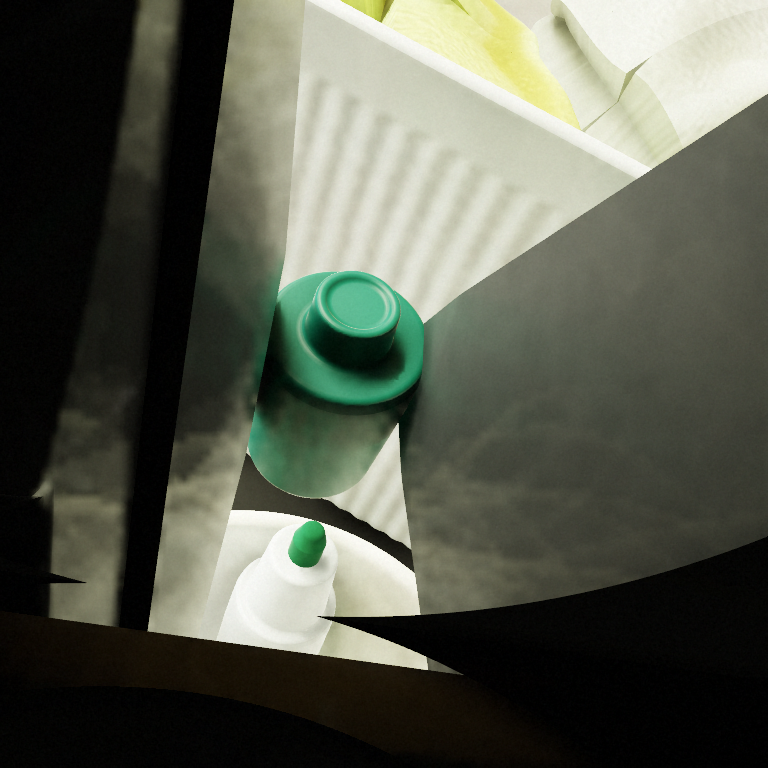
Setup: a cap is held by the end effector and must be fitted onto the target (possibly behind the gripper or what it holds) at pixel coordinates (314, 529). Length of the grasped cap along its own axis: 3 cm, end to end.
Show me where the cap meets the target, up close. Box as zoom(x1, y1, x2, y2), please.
zoom(160, 260, 530, 630)
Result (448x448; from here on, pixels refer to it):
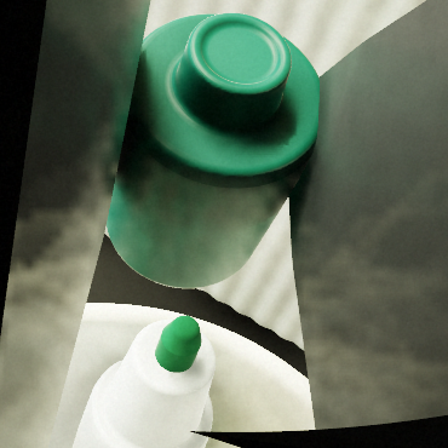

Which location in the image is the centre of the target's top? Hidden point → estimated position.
(186, 326)

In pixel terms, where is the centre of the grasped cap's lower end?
(182, 222)

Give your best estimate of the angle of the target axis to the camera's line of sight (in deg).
28°

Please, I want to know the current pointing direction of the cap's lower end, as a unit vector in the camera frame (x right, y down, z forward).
[-0.22, 0.57, 0.79]

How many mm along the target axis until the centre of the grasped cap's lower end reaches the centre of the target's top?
20 mm

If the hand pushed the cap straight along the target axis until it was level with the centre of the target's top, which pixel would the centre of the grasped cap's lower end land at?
(149, 302)

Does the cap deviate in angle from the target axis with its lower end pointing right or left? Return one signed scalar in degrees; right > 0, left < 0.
3

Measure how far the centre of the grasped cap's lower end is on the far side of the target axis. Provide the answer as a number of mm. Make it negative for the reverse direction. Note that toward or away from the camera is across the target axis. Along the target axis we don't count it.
1

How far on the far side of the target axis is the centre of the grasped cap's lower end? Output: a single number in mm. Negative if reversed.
1
